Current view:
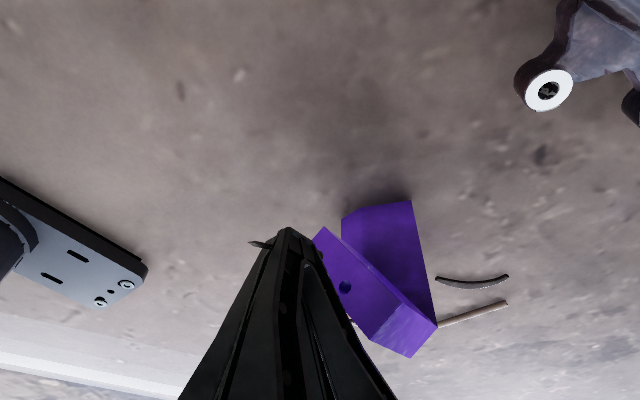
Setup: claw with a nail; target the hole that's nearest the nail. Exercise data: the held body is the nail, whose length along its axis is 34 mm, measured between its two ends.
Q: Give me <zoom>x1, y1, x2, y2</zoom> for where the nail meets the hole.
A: <zoom>230, 170, 390, 330</zoom>
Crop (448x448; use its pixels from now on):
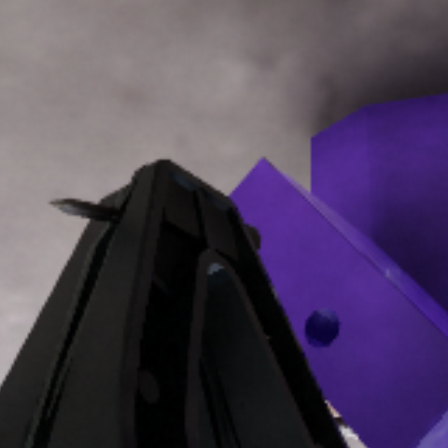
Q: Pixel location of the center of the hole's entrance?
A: (321, 327)
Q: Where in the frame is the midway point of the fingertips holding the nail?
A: (183, 213)
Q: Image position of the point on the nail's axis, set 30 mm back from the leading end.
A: (76, 207)
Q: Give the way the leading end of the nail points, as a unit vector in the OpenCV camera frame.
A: [0.55, 0.23, 0.81]
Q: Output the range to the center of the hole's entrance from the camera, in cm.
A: 15.4 cm
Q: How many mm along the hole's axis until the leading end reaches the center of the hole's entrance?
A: 30.4 mm
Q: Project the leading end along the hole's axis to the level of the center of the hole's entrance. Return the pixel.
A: (367, 321)
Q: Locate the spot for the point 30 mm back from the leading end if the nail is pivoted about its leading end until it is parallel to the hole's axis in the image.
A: (80, 132)
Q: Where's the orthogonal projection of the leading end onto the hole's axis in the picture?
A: (197, 252)
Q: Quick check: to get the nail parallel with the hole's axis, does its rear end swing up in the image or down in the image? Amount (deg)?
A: Up, 12°
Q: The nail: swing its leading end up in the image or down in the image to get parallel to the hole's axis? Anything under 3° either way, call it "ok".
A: Down
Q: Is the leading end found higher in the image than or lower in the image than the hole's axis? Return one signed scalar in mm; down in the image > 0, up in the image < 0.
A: -4.2
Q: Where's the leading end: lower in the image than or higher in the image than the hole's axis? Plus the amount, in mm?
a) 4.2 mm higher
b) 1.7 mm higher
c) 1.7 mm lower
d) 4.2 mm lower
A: a
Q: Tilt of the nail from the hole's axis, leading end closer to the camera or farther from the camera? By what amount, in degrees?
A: Farther, 9°
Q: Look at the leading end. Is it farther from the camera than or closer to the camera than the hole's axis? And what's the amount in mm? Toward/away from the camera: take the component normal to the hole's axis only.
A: Closer, 6.0 mm
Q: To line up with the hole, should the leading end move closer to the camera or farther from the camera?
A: Farther
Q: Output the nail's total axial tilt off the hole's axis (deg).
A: 15°
